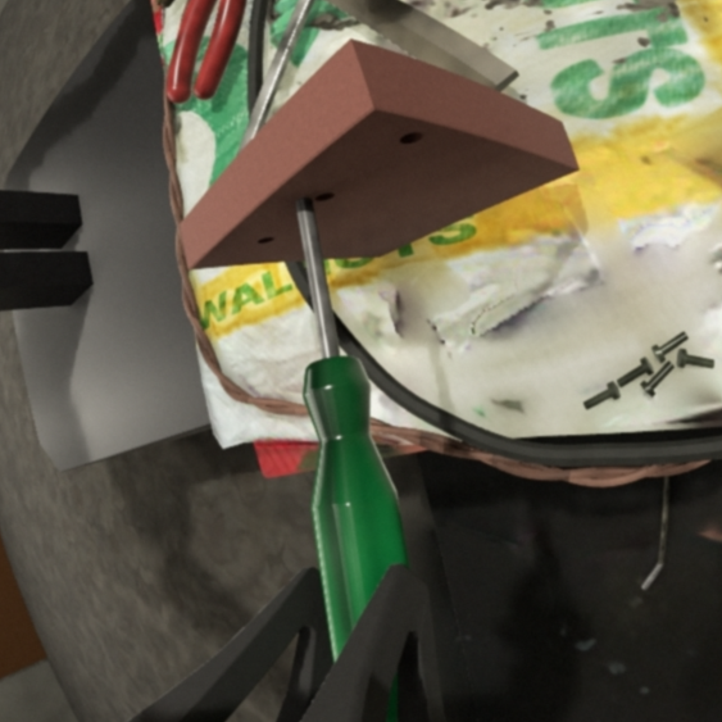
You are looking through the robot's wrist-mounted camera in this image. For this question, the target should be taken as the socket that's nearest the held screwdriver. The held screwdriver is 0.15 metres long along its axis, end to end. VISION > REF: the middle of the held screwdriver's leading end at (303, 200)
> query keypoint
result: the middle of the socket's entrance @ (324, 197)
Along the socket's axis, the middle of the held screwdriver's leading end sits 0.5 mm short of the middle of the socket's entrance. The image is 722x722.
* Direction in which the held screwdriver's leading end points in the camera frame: [-0.16, -0.97, 0.16]

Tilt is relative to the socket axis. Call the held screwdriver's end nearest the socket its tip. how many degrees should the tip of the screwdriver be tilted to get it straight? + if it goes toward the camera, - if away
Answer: +11°

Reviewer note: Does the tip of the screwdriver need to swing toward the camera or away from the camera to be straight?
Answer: The tip needs to swing 11° toward the camera.

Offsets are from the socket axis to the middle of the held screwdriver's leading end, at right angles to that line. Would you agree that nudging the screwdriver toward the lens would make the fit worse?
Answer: Yes

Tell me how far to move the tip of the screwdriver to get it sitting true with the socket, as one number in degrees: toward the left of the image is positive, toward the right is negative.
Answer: 2°
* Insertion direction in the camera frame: [-0.22, -0.98, -0.03]
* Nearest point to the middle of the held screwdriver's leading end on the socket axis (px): (325, 198)
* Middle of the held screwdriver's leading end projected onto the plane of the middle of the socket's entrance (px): (303, 199)
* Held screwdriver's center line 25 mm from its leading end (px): (317, 277)
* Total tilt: 11°
